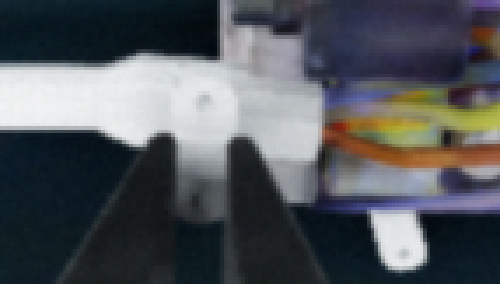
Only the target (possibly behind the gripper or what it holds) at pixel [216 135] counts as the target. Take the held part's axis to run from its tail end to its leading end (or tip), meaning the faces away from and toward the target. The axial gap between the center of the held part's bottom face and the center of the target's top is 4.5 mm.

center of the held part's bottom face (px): (203, 136)
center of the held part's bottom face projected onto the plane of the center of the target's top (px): (203, 112)

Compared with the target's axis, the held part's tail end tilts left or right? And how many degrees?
0 degrees

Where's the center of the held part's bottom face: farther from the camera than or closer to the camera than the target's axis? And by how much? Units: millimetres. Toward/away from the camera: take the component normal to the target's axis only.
closer, 3.5 mm

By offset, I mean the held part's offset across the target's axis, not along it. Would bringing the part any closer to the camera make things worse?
Yes
